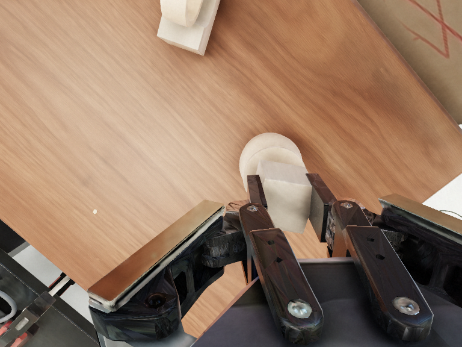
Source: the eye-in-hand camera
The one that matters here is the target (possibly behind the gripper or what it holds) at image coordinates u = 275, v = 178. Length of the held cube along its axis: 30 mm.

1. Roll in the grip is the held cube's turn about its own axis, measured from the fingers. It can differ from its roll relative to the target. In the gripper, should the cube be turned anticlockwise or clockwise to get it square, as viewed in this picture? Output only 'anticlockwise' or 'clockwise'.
anticlockwise

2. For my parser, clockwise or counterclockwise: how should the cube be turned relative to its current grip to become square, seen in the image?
counterclockwise

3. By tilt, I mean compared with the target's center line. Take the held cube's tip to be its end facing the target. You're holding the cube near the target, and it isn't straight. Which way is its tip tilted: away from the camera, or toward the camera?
toward

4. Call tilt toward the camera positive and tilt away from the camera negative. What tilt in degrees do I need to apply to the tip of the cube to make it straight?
-8.1°

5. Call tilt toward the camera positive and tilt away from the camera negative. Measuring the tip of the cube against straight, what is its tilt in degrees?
+8.1°

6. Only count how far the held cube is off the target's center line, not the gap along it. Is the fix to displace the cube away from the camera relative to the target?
No

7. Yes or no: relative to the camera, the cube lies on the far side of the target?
Yes

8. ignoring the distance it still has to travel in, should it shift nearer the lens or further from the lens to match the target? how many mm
nearer the lens, 2 mm
